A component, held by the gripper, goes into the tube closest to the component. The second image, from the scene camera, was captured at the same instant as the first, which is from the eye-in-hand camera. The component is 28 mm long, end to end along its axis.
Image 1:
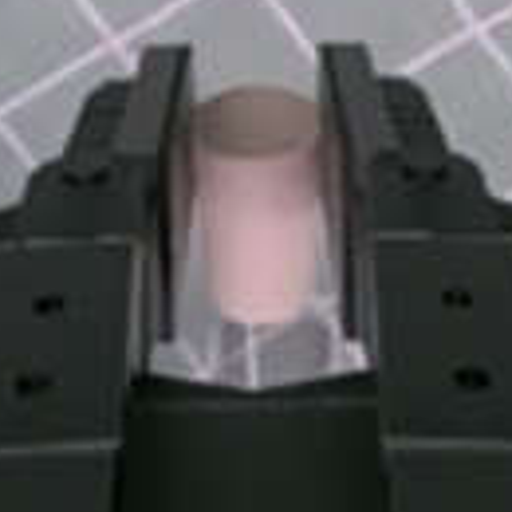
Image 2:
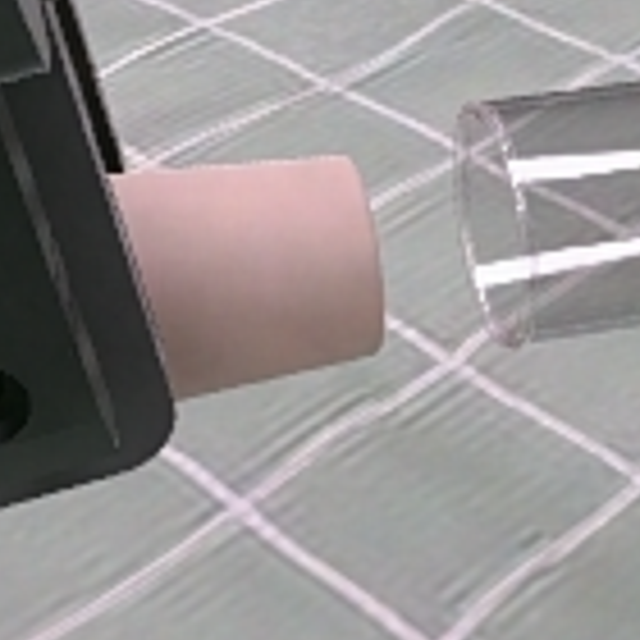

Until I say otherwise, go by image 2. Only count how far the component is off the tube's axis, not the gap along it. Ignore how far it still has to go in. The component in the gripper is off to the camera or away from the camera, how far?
To the camera, 2 mm.
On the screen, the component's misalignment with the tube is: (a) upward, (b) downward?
(b) downward
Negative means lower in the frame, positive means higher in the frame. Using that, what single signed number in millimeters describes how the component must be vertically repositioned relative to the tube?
+1 mm
